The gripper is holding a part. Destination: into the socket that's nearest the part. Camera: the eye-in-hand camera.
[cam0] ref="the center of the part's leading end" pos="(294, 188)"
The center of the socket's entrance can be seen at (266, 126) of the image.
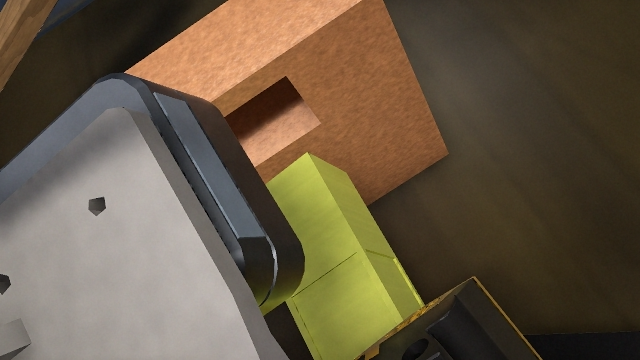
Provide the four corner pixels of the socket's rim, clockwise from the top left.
(206, 129), (286, 75), (321, 123), (249, 170)

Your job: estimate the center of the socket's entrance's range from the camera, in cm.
22.1 cm

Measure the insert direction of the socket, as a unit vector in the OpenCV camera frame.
[-0.41, -0.73, 0.54]

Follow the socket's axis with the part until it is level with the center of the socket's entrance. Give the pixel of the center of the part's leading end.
(273, 149)

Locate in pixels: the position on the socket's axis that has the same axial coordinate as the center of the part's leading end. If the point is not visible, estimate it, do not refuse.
(288, 166)

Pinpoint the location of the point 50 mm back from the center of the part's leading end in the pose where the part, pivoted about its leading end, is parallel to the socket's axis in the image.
(359, 310)

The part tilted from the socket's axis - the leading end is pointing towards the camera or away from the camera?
Towards

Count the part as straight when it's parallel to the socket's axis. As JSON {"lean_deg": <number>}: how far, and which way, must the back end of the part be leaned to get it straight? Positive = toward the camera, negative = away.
{"lean_deg": 8}

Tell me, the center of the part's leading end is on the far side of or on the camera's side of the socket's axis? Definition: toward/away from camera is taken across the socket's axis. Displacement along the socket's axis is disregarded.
Far side

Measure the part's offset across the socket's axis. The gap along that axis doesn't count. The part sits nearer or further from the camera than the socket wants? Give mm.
Further, 13.3 mm.

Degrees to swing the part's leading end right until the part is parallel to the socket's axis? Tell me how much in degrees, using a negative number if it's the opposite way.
0

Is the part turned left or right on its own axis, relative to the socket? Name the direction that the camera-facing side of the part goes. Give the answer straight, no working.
Left
